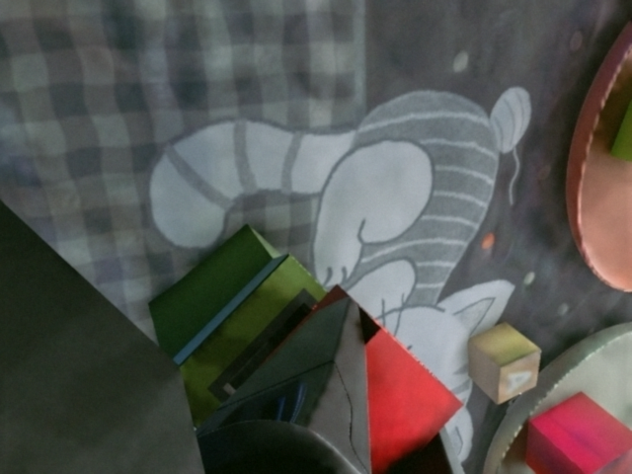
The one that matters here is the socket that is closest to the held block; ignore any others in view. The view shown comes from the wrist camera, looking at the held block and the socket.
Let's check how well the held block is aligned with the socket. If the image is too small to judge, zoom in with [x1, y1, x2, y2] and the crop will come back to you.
[160, 84, 550, 474]
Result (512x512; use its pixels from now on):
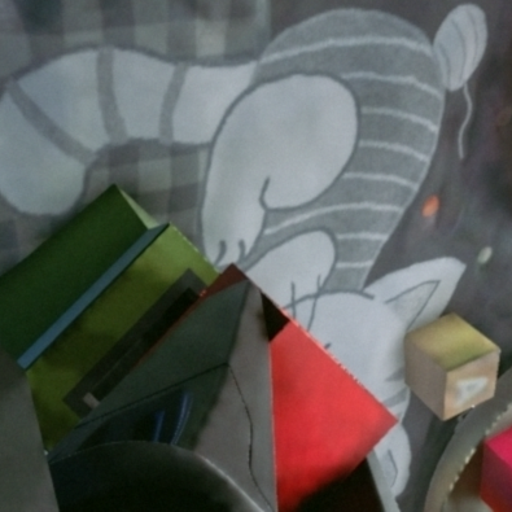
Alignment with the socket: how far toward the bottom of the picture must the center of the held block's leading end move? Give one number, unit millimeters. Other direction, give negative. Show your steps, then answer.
Leading end at [230, 358], socket at [189, 393]
Gap along the axis ≈ 9.6 mm
Pushed straight in, it lands at [219, 352]
Its miss has a component of 40.0 px toward the top of the picture
Scale that way ≈ 4.66 px/mm
Offset = 40.0 / 4.66 = 8.6 mm
Final answer: 8.6
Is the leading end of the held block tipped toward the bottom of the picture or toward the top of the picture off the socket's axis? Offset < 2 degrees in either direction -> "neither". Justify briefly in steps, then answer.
Leading end at [230, 358]
20 mm back along its center line: [265, 408]
If it were straight, that would be at [258, 375]
The difference has a component of 35.0 px toward the bottom of the picture
At about 5.74 px/mm, that's 35.0 / 5.74 = 6.1 mm
Its rear end leans asin(6.1 / 20) = 18° that way, so its leading end points toward the top of the picture
Final answer: up
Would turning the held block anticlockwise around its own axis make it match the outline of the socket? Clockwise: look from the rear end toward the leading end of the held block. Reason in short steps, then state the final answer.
Across its leading end, its midline runs from [180, 411] to [279, 305]
Matched to the socket, that would run from [177, 409] to [282, 308]
So it's rolled about 4° anticlockwise
Final answer: no
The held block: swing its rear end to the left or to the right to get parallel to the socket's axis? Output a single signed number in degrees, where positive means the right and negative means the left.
-5
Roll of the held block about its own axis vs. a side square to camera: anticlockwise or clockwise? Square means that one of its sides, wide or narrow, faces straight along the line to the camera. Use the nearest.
anticlockwise
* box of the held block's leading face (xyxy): [128, 261, 323, 449]
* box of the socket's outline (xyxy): [82, 286, 290, 503]
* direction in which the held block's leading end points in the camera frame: [-0.28, -0.23, 0.93]
